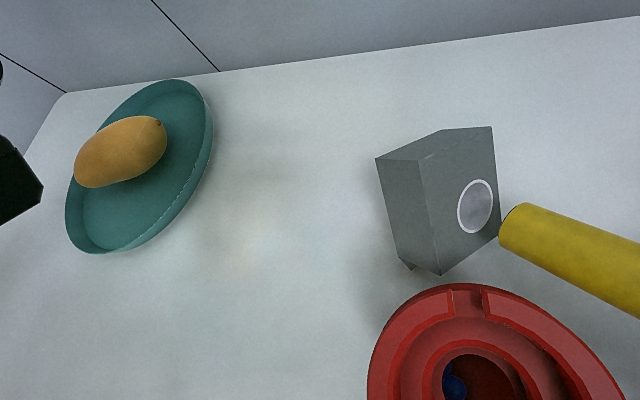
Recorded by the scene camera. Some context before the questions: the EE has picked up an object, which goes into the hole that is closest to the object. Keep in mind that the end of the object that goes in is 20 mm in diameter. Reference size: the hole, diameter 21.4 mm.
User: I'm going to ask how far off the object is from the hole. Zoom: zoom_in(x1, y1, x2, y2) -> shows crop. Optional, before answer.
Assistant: zoom_in(380, 120, 640, 380)
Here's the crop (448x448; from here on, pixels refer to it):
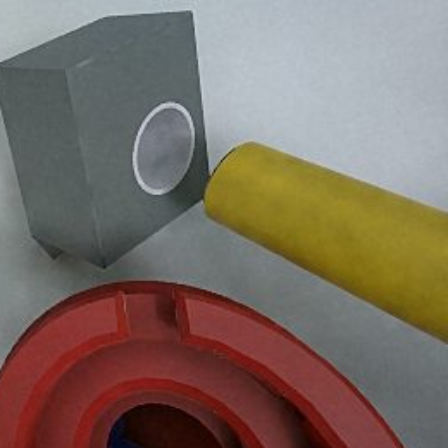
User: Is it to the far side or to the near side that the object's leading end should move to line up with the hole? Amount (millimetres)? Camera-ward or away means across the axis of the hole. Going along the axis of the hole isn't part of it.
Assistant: Near side, 1 mm
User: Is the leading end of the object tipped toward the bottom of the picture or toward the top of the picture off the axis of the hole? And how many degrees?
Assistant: Up, 13 deg
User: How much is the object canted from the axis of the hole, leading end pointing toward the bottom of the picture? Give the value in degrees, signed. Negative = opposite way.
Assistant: -13
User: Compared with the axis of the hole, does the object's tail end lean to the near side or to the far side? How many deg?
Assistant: Far side, 2 deg
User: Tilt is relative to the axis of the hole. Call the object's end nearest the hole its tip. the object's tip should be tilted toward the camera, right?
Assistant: no
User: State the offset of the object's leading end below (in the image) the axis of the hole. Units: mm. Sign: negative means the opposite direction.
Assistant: 4
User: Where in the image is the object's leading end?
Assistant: x=231, y=180
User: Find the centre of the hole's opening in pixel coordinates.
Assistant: x=165, y=149
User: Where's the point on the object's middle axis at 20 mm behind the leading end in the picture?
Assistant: x=331, y=225
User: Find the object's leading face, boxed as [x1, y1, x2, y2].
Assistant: [200, 140, 261, 219]
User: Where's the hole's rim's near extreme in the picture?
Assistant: x=138, y=143
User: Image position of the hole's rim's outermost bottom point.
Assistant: x=155, y=189
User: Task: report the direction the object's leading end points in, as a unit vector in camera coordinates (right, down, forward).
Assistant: [-0.43, -0.37, 0.82]
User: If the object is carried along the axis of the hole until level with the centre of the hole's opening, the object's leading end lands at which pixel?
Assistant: x=163, y=165
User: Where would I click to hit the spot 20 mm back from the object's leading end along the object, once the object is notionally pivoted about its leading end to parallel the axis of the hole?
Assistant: x=338, y=204
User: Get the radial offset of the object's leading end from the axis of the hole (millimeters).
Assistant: 4 mm
